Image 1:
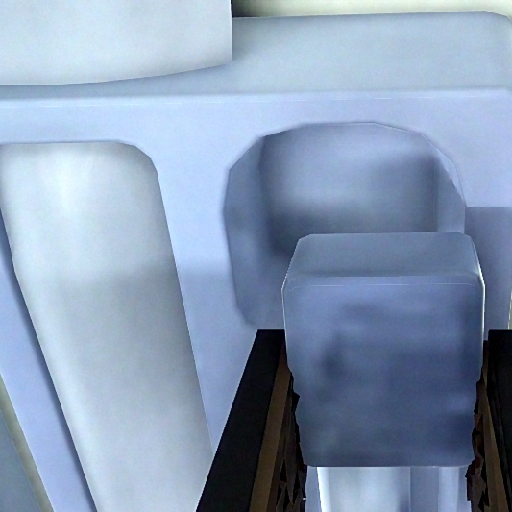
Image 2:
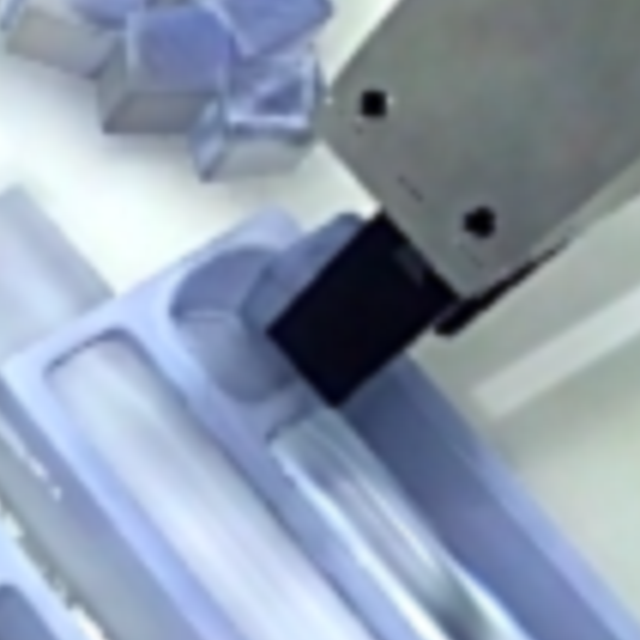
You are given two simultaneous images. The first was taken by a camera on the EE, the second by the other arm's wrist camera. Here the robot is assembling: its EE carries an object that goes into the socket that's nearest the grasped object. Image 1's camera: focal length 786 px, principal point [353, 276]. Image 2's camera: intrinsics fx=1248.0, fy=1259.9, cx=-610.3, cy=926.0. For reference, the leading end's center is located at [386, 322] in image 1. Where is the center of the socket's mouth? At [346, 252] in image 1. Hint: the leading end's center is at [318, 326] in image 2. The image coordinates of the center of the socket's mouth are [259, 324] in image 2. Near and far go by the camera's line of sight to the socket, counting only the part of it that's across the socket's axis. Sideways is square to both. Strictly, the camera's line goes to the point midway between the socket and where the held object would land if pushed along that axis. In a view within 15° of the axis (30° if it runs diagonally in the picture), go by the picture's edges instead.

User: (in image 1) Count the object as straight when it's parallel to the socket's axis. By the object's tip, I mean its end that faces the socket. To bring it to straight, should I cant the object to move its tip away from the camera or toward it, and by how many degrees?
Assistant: Tip toward the camera, 11°
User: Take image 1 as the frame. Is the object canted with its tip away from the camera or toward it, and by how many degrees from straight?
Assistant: Tip away from the camera, 11°
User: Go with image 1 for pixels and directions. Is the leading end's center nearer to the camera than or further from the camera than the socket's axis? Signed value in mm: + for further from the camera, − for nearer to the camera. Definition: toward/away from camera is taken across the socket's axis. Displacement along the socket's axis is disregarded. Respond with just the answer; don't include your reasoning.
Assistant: +9.6
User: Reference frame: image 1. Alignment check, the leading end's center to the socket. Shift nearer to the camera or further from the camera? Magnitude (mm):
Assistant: Nearer, 9.6 mm
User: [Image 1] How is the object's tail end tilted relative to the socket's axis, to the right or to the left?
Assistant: Left
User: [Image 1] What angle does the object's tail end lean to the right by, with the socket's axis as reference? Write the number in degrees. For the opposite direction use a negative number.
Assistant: -2
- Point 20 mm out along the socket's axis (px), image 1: [340, 330]
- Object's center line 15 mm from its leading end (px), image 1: [384, 370]
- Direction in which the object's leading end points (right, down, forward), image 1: [0.05, -0.39, 0.92]
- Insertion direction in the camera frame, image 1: [0.03, -0.57, 0.82]
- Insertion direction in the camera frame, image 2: [0.04, 0.18, 0.98]
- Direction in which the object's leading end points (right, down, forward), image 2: [0.16, 0.33, 0.93]
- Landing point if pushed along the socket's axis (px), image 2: [303, 341]
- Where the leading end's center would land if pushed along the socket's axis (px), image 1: [386, 301]
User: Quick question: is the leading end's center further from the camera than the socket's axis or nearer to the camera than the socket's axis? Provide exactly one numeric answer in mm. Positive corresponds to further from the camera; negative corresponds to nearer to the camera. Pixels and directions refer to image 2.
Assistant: +4.0
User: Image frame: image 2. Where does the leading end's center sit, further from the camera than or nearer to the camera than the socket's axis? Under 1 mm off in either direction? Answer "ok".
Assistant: Further
